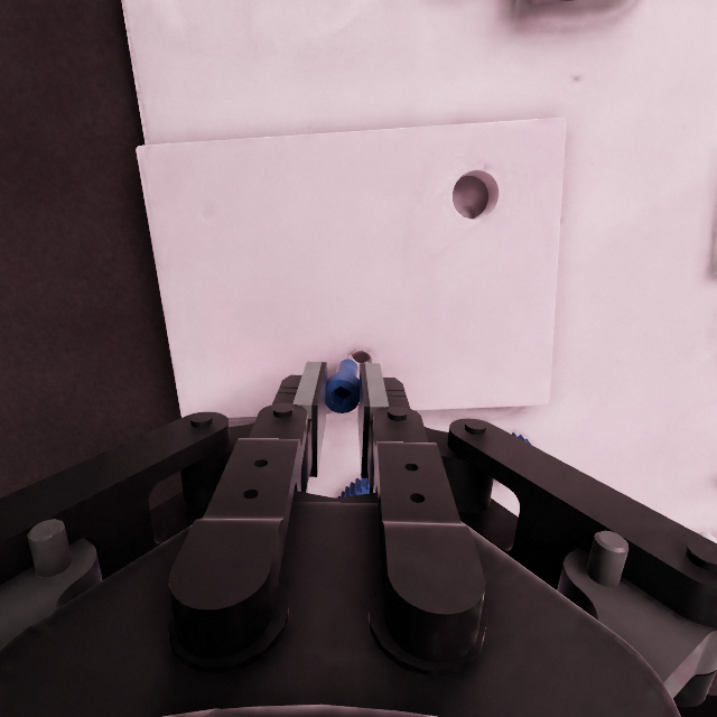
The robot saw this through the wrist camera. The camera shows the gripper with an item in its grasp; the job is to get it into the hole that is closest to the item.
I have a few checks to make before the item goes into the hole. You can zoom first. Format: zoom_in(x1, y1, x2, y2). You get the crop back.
zoom_in(280, 310, 400, 430)
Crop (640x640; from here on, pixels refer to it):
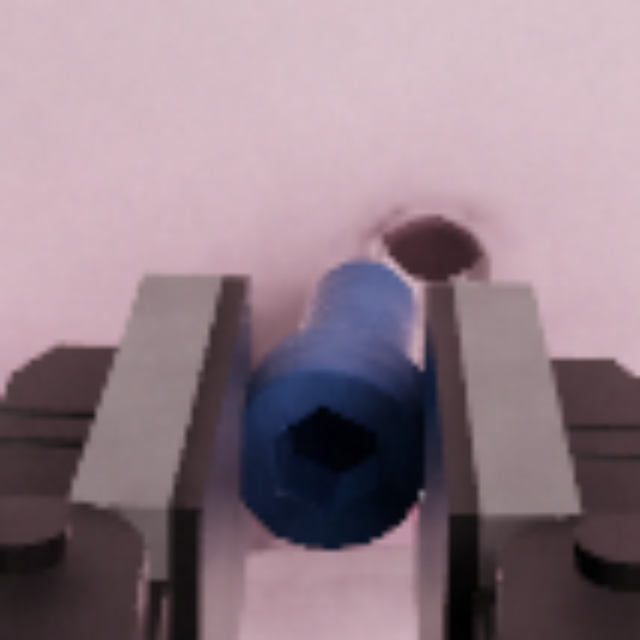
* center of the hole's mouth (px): (430, 274)
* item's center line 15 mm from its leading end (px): (344, 389)
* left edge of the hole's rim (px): (372, 266)
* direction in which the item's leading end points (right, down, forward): [0.06, -0.33, 0.94]
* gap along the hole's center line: 4 mm
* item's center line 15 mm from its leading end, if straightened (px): (351, 374)
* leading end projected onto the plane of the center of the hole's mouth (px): (366, 291)
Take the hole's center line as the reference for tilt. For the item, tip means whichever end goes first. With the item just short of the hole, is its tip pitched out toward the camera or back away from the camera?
Out toward the camera
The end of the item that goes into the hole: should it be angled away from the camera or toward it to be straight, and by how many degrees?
Away from the camera, 4°
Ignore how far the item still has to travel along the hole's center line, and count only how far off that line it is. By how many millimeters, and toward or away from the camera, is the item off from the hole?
2 mm away from the camera.
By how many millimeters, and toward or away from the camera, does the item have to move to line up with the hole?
2 mm toward the camera.
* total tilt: 4 deg
